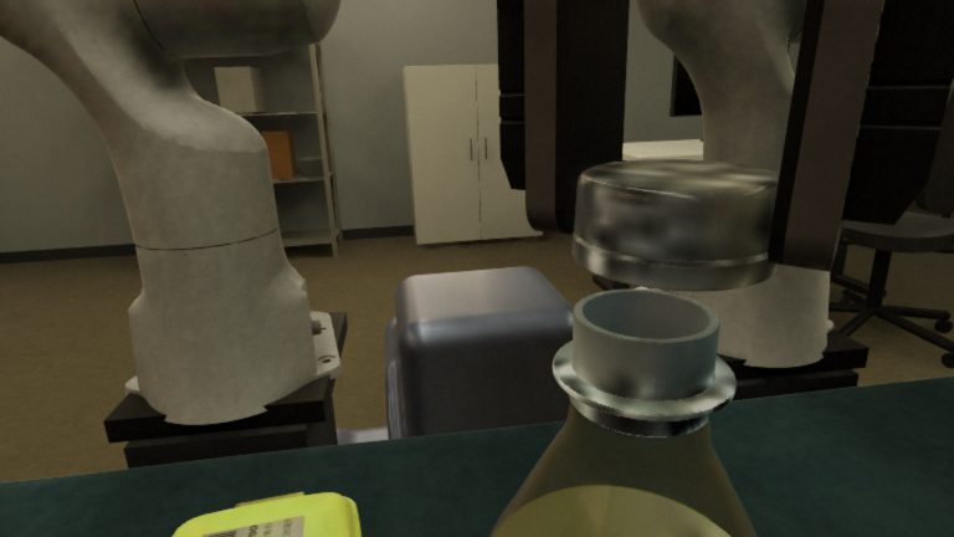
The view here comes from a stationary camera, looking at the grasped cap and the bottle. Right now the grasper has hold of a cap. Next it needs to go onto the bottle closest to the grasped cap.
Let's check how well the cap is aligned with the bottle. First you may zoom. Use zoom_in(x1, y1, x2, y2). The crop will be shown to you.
zoom_in(470, 87, 920, 537)
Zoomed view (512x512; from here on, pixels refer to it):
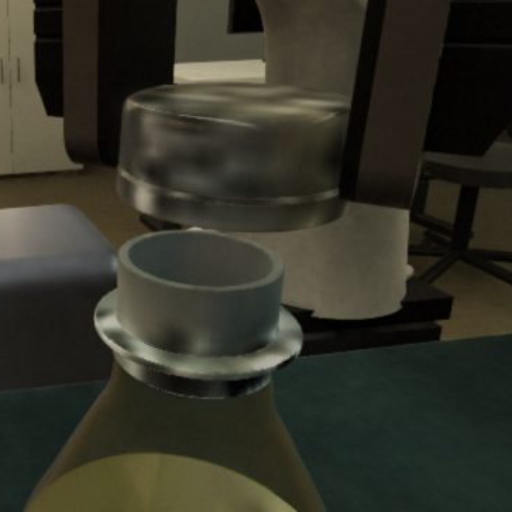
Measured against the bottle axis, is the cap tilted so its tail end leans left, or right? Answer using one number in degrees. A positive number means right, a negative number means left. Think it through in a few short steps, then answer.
Lower end at [226, 193]
10 mm back along its center line: [233, 116]
If it were straight, that would be at [232, 115]
The difference has a component of 1.2 px right
At about 8.56 px/mm, that's 1.2 / 8.56 = 0.1 mm
Its tail end leans asin(0.1 / 10) = 1° that way, so its lower end points left
So: 1
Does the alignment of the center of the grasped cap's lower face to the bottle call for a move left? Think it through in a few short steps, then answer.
Lower end at [226, 193], bottle at [198, 255]
Gap along the axis ≈ 14.0 mm
Pushed straight on, it lands at [219, 292]
Its miss has a component of 23.0 px right
Scale that way ≈ 7.21 px/mm
Offset = 23.0 / 7.21 = 3.2 mm
So: Yes
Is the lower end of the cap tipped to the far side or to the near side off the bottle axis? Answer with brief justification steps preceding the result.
If it were straight, the cap would be seen about 74° from end-on
It's seen about 72° from end-on
Its tail end leans 74 - 72 = 2° to the near side, so its lower end points to the far side
So: Far side
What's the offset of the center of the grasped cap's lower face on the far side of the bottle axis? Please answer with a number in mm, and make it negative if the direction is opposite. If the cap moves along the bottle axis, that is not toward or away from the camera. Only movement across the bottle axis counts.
-13.2
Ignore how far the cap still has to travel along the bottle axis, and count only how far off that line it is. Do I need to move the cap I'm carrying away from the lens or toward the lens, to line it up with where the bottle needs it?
I need to move it away from the lens.
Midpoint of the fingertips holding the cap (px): [241, 116]
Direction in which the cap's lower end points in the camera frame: [0.03, 0.94, 0.33]
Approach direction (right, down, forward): [0.03, 0.96, 0.29]
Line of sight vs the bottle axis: 69 degrees
